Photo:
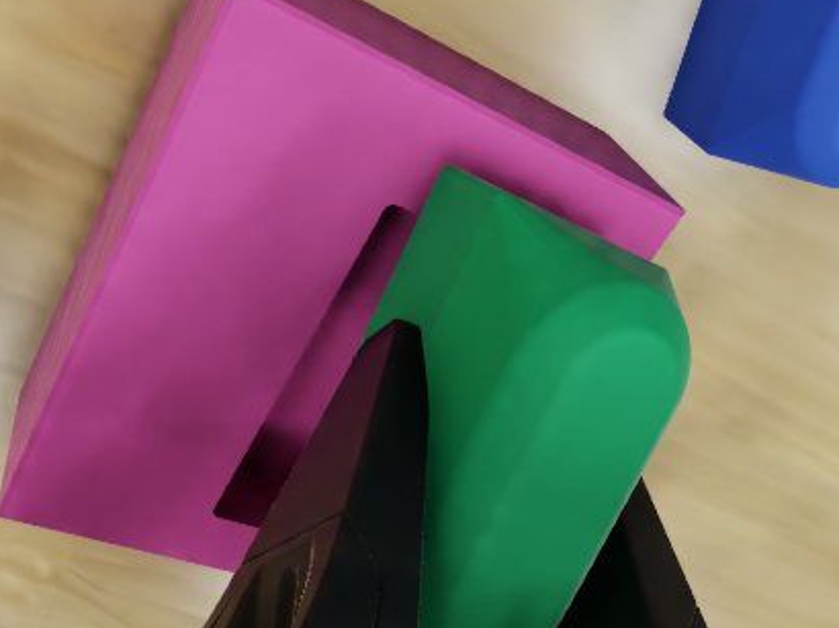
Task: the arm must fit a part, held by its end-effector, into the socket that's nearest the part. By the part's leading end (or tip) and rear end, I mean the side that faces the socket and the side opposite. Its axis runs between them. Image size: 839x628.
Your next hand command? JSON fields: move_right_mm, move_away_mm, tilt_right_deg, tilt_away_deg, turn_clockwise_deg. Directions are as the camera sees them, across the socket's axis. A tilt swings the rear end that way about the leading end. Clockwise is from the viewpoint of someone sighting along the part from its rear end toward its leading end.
{"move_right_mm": -9.9, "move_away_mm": 6.6, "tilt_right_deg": -12, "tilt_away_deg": 8, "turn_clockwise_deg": 0}
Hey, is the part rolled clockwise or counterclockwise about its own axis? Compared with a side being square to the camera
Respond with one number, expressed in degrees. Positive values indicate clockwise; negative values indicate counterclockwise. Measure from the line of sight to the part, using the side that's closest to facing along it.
-22
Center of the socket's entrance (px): (381, 402)
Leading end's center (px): (438, 385)
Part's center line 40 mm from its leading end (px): (560, 507)
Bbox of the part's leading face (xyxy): [270, 161, 604, 572]
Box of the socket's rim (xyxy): [210, 201, 564, 558]
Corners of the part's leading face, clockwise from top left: (444, 161), (604, 238), (433, 572), (270, 533)
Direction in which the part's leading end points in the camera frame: [-0.36, -0.37, 0.86]
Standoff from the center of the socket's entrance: 9.5 mm
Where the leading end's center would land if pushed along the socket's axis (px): (425, 353)
